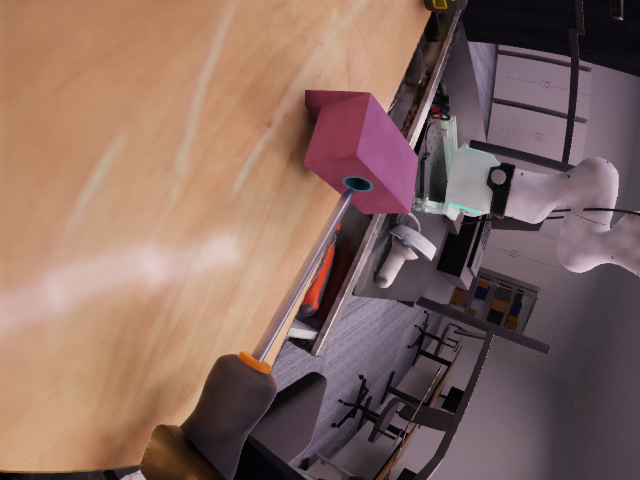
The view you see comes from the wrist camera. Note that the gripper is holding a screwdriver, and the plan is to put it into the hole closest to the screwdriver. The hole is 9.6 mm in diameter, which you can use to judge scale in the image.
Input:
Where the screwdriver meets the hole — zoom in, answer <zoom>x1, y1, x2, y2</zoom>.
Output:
<zoom>290, 150, 390, 250</zoom>
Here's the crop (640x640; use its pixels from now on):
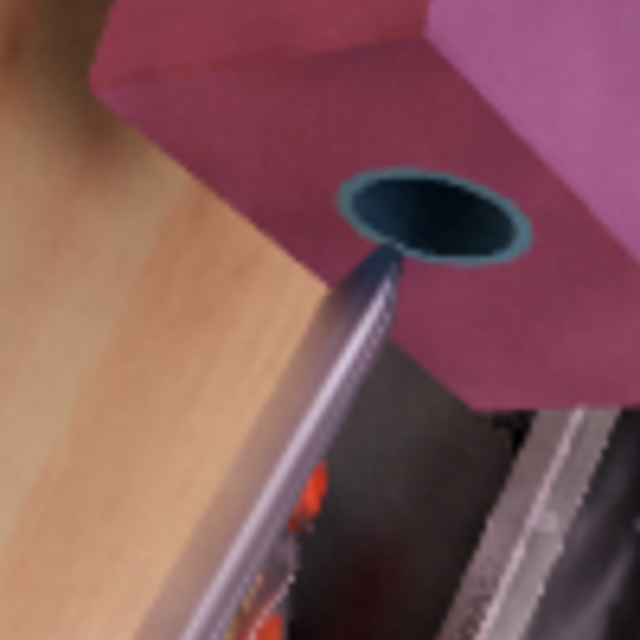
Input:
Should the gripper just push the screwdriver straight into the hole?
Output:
No. Swing the screwdriver's rear end 15° right, pivoting on its leading end. Move the screwdriver 1.9 mm right and 2.3 mm towards the camera. Then slide it straight in.
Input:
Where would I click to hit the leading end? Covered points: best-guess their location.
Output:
[392, 251]
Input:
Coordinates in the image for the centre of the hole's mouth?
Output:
[434, 218]
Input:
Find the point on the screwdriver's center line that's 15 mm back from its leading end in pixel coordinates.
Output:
[272, 461]
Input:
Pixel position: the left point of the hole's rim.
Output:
[352, 199]
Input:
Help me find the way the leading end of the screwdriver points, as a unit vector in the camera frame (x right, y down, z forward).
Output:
[0.48, -0.84, 0.27]
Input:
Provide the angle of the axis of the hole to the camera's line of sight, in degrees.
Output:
63
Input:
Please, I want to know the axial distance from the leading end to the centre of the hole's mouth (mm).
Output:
1.6
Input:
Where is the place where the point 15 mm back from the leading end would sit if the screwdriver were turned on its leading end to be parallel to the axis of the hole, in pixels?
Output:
[335, 487]
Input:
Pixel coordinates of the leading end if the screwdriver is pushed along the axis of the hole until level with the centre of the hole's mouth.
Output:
[397, 227]
